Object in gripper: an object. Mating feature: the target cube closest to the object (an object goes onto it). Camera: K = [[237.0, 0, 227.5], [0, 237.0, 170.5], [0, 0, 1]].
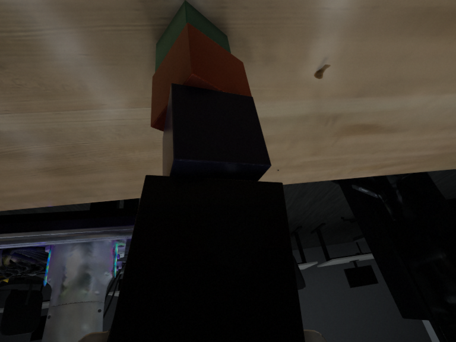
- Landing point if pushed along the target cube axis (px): (211, 197)
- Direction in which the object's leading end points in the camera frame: [0.00, -0.84, 0.54]
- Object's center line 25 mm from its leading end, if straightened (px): (216, 249)
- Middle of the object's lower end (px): (212, 206)

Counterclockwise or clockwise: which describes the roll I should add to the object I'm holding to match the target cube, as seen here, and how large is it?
Clockwise, 12°.

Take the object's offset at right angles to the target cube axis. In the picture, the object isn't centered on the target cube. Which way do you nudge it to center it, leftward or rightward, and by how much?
Rightward, 1.6 mm

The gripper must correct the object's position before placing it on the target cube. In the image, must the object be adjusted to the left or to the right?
To the right

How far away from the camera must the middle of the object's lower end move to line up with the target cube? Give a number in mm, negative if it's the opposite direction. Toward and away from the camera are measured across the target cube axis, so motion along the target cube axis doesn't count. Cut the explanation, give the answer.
-14.2
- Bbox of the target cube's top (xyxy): [161, 159, 272, 205]

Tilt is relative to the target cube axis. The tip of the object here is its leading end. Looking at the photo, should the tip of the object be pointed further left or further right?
It should be pointed further left.

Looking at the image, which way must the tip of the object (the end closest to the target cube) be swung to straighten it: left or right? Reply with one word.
left

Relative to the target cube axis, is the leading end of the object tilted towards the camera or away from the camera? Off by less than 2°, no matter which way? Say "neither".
Away

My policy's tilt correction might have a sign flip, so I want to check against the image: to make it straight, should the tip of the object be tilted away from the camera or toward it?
The tip should be tilted toward the camera.
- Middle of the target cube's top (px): (212, 187)

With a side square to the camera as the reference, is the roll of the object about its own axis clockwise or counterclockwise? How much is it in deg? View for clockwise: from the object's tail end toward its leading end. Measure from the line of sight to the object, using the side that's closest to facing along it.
Clockwise, 3°
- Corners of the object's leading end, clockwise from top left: (145, 174), (283, 182), (254, 227), (161, 223)
